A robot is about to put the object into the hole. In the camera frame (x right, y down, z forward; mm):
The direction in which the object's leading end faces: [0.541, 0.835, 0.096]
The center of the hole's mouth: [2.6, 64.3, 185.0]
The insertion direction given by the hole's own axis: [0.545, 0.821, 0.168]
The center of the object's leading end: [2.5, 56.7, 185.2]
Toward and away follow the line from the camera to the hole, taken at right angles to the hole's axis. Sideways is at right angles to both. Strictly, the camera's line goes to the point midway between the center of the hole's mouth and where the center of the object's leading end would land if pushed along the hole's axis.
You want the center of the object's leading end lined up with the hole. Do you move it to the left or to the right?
Left

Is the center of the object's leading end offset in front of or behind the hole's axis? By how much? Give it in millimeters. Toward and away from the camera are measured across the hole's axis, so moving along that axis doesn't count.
Behind, 0.5 mm

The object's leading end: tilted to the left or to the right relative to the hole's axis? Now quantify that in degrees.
Left, 1.4 degrees

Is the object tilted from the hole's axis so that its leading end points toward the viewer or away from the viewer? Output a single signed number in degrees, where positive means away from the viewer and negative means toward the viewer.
-4.0
